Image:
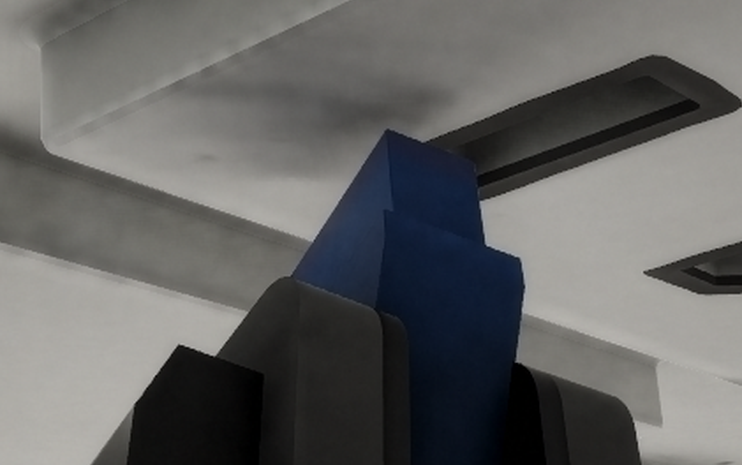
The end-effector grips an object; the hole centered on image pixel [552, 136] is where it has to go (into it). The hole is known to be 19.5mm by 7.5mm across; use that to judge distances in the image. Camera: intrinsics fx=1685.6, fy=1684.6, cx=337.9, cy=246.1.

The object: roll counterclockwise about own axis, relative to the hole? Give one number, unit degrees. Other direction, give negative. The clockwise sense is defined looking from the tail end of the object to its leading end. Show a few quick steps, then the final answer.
Across its leading end, its midline runs from [322, 225] to [408, 255]
Matched to the hole, that would run from [333, 214] to [397, 265]
So it's rolled about 22° counterclockwise
Answer: 22
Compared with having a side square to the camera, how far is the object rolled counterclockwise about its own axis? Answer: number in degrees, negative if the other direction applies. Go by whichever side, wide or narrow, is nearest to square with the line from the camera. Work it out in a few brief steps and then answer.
Across its leading end, its midline runs from [322, 225] to [408, 255]
Square to the camera, that would run from [318, 243] to [414, 238]
So it's rolled about 29° clockwise
Answer: -29
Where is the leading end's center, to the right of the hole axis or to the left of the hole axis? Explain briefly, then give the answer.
Leading end at [366, 240], hole at [552, 136]
Gap along the axis ≈ 6.6 mm
Pushed straight in, it lands at [360, 150]
Its miss has a component of 193.5 px left
Scale that way ≈ 14.62 px/mm
Offset = 193.5 / 14.62 = 13.2 mm
Answer: left
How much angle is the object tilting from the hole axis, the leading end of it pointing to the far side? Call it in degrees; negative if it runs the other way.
27
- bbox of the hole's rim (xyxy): [407, 73, 706, 190]
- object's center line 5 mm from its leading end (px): [368, 292]
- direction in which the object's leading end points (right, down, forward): [-0.02, -0.68, 0.73]
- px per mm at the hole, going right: 14.7
